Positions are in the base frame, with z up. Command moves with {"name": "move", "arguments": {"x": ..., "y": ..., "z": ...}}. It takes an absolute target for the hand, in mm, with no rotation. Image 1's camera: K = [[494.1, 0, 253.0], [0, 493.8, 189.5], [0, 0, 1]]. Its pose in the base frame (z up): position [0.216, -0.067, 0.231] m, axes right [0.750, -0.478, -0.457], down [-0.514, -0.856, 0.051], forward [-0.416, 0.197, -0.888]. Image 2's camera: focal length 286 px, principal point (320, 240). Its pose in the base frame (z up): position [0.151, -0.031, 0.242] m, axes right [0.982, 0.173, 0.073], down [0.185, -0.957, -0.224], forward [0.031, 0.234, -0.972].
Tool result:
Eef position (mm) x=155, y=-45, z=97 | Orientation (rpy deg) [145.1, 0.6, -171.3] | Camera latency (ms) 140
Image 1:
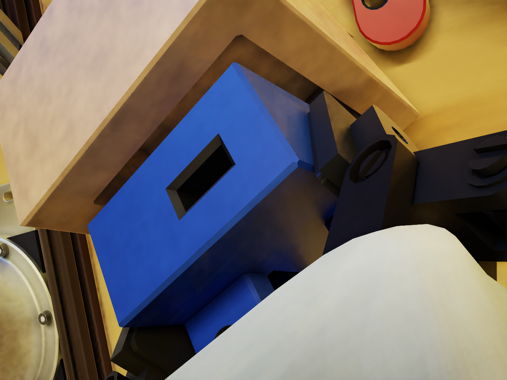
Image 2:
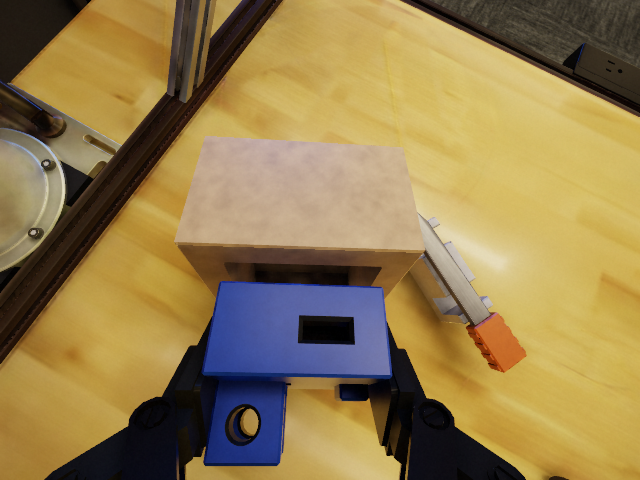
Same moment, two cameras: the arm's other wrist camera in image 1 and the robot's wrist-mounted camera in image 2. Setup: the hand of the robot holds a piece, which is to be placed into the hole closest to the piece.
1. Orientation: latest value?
[145.1, 0.6, -171.3]

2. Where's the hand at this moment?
x=155, y=-45, z=97

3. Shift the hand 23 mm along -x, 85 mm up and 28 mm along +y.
{"name": "move", "arguments": {"x": 132, "y": -17, "z": 182}}
